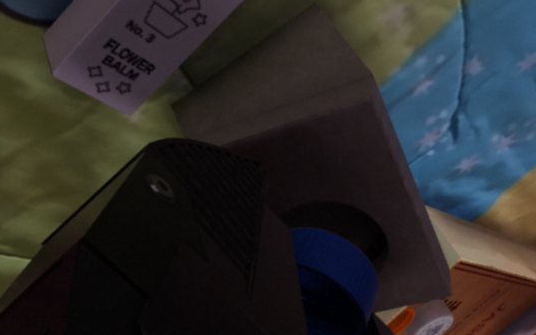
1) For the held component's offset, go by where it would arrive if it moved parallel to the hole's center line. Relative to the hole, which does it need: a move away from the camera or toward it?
away
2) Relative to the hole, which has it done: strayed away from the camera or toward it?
toward
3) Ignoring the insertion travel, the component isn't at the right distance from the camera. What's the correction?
Move it farther from the camera.
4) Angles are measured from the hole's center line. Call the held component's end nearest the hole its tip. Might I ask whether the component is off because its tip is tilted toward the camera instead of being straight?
Yes
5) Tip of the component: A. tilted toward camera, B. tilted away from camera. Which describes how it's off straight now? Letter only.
A
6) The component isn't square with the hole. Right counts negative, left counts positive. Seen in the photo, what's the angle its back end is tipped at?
14°
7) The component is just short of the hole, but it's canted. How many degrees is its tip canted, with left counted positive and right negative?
-14°
